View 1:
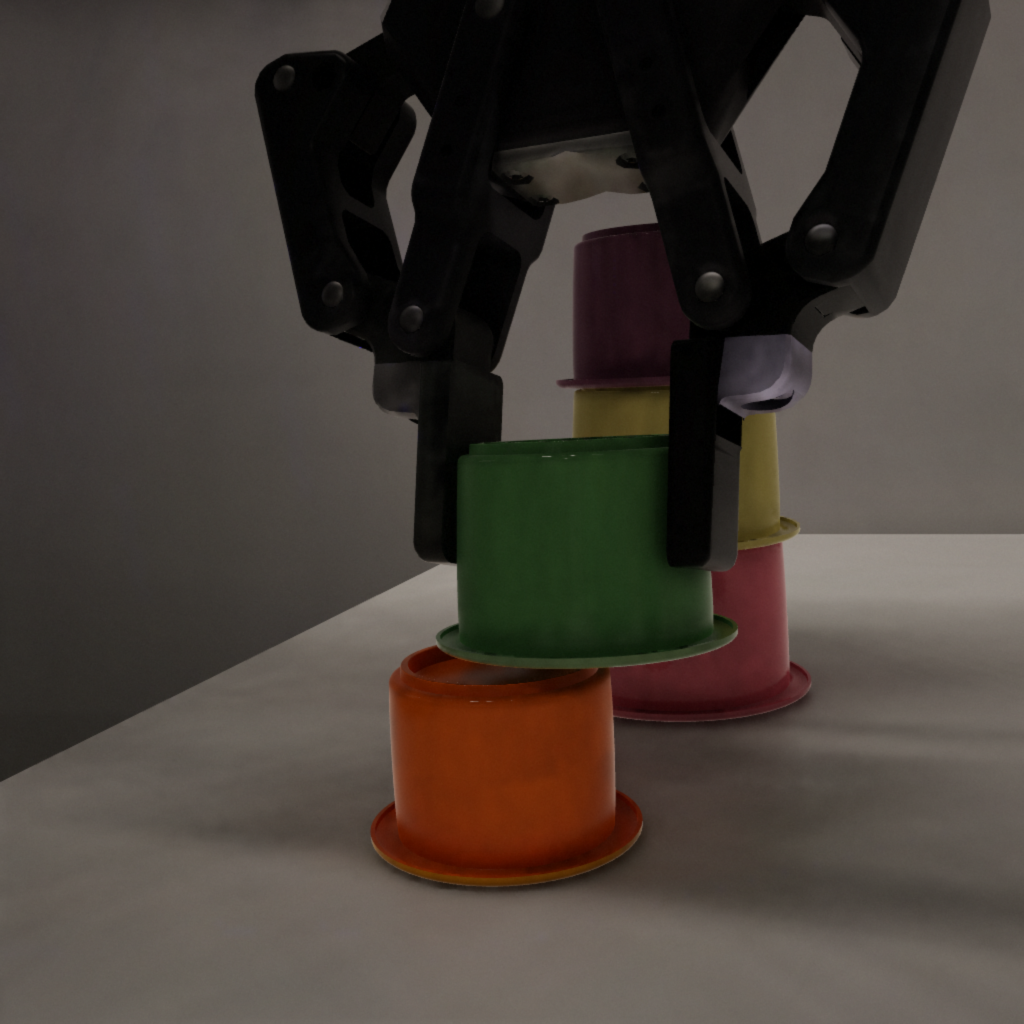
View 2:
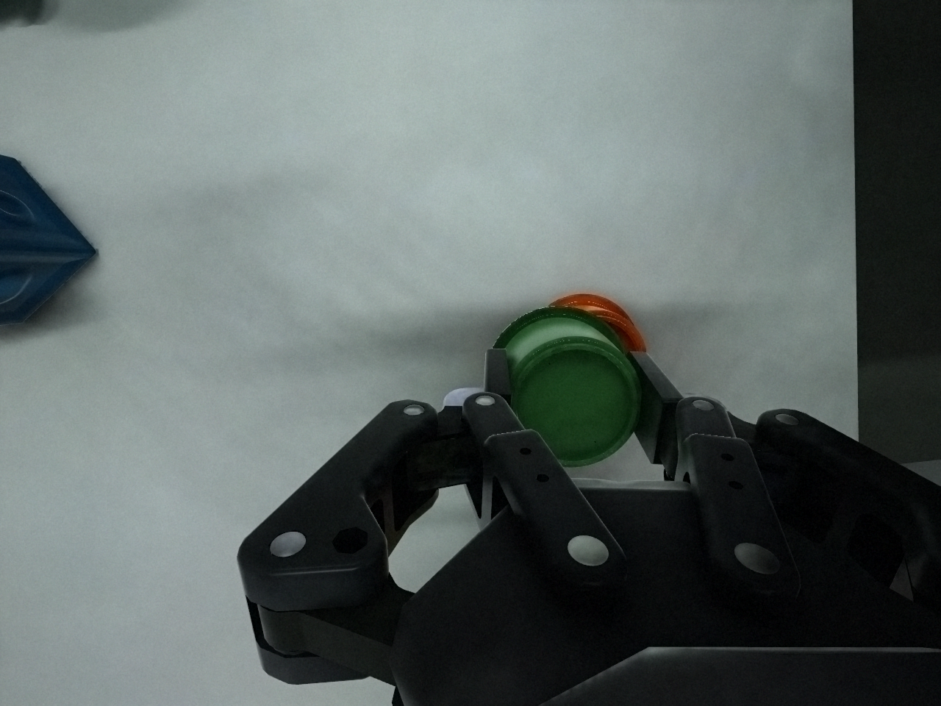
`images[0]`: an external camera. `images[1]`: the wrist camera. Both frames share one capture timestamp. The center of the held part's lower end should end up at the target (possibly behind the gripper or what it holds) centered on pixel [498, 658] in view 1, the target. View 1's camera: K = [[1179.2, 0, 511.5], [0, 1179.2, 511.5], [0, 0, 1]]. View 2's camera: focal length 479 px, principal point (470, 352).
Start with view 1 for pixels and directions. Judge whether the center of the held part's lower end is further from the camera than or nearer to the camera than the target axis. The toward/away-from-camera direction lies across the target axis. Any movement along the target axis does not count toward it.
Nearer

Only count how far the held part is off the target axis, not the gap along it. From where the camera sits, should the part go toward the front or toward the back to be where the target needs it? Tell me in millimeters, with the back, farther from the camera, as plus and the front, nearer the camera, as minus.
+2.1 mm

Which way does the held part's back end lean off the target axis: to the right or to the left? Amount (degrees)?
0 deg

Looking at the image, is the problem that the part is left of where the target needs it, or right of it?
It's right of it.

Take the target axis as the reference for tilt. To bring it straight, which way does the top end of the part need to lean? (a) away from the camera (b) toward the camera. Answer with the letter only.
b

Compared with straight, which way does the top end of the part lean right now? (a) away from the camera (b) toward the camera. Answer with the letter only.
a
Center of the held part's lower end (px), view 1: (586, 640)
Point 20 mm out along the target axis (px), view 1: (493, 552)
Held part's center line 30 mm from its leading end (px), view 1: (578, 476)
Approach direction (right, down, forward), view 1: [0.05, 0.99, 0.12]
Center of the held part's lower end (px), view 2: (556, 376)
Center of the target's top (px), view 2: (596, 363)
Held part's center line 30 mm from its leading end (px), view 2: (570, 399)
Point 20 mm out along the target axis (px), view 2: (608, 373)
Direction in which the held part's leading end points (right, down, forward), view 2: [0.02, -0.21, 0.98]
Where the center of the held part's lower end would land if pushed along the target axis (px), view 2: (555, 374)
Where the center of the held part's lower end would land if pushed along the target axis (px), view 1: (586, 657)
